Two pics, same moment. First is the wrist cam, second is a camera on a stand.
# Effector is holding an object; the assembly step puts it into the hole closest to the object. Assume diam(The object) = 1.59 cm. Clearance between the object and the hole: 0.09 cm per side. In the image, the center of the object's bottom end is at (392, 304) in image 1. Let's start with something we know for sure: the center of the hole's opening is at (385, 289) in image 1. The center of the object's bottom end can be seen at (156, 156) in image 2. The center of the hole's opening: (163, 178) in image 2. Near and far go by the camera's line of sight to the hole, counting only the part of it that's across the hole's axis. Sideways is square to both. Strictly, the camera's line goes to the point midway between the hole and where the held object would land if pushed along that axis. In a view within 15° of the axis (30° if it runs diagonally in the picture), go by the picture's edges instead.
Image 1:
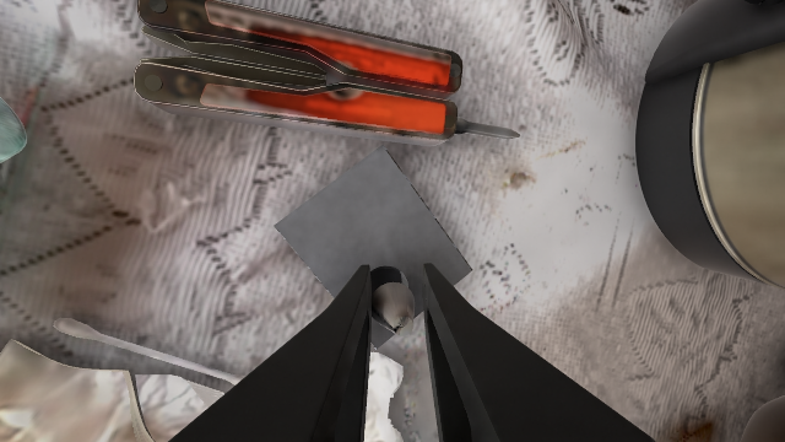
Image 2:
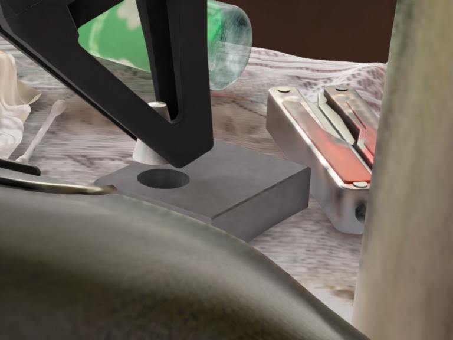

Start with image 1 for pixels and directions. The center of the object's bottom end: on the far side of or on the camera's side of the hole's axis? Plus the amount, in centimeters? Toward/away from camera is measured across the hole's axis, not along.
0.31 cm to the far side

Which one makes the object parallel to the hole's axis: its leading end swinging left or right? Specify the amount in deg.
1° left

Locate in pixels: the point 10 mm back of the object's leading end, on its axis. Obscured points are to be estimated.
(398, 315)

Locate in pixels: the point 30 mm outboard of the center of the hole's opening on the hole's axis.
(403, 319)

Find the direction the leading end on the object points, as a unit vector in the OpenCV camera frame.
[-0.19, -0.11, 0.97]

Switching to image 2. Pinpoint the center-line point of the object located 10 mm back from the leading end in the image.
(156, 128)

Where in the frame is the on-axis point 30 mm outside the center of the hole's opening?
(166, 93)

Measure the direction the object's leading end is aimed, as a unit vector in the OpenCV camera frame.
[-0.02, 0.93, 0.38]

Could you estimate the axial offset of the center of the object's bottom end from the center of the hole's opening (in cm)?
0.84

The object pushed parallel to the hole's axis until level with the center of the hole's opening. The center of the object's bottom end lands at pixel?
(155, 180)

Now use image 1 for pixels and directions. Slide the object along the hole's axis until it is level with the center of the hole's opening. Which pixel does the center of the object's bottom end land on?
(387, 297)
